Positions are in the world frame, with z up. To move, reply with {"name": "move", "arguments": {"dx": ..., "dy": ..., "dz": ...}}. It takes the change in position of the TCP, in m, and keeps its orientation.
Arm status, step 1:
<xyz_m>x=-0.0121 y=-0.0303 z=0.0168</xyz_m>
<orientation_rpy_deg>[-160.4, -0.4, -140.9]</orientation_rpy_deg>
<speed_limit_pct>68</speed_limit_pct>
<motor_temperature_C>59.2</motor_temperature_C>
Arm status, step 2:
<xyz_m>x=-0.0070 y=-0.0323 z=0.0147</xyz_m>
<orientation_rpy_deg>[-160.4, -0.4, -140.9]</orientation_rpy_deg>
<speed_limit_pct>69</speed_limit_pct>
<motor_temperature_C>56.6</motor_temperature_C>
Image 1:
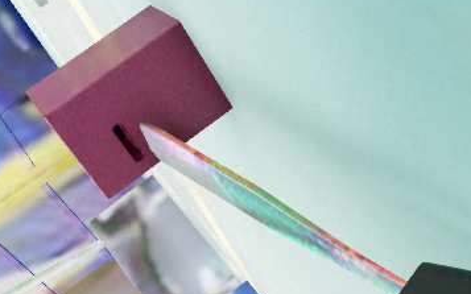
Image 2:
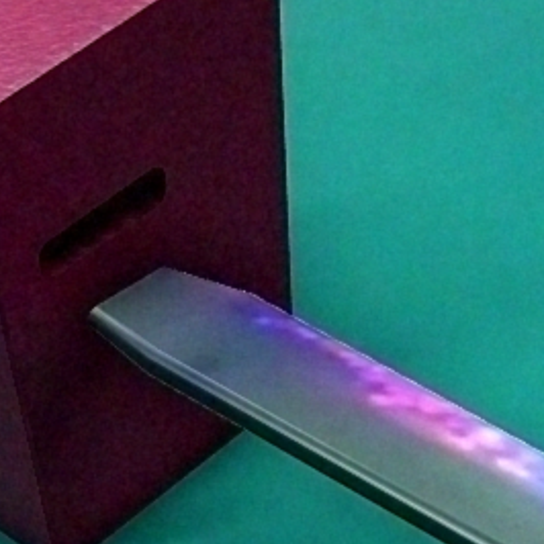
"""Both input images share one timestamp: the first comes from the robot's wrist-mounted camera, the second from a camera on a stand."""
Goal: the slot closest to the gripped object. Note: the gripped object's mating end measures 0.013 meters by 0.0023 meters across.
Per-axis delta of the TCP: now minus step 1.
x=0.0051 y=-0.0020 z=-0.0021
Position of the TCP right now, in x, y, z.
x=-0.0070 y=-0.0323 z=0.0147
